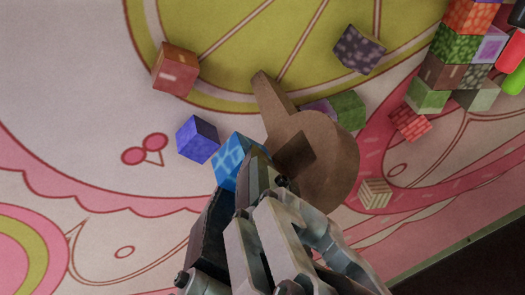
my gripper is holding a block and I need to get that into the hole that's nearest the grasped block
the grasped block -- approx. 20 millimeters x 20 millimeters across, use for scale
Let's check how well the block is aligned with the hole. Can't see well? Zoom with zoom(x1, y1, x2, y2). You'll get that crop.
zoom(180, 110, 350, 280)
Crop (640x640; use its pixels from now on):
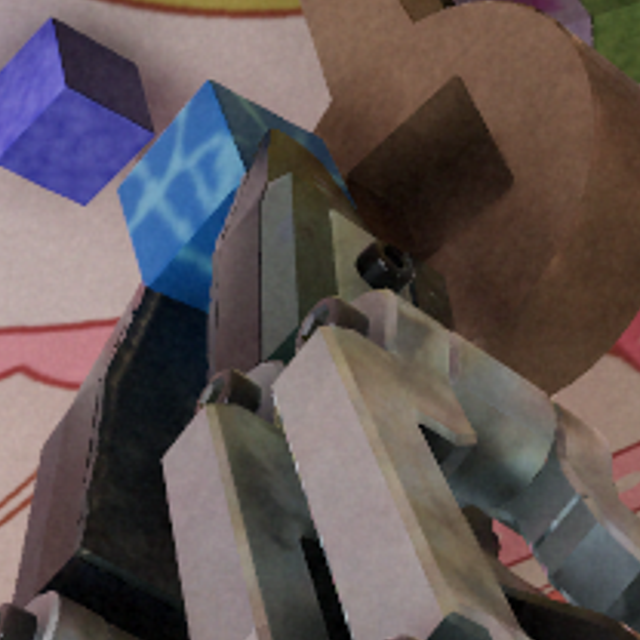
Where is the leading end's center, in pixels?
[298, 239]
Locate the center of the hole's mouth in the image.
[424, 179]
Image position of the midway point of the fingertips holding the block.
[240, 198]
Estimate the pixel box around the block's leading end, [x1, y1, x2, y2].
[232, 137, 372, 345]
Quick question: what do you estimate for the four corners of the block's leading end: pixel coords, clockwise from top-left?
[325, 137], [372, 234], [270, 345], [232, 243]
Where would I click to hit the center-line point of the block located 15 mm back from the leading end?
[208, 196]
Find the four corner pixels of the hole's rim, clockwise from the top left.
[344, 176], [458, 71], [516, 182], [390, 291]
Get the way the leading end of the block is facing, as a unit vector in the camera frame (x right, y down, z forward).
[0.73, 0.39, 0.56]
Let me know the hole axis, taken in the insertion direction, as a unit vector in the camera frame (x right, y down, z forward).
[0.68, 0.40, 0.61]
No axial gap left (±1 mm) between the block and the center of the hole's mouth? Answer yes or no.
no
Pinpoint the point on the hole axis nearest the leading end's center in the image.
[382, 153]
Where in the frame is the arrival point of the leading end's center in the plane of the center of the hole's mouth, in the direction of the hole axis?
[342, 261]
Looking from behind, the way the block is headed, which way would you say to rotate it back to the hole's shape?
Clockwise.
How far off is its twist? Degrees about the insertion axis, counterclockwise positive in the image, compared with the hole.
+4
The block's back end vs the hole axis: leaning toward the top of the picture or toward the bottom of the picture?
down
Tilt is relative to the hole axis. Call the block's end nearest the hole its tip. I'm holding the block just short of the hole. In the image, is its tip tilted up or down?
Up
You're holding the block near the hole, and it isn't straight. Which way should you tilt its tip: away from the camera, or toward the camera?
away
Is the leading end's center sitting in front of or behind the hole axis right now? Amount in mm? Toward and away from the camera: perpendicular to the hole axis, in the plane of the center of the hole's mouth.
6 mm behind
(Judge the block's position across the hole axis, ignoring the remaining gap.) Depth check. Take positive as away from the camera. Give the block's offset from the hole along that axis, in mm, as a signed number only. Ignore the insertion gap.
+6
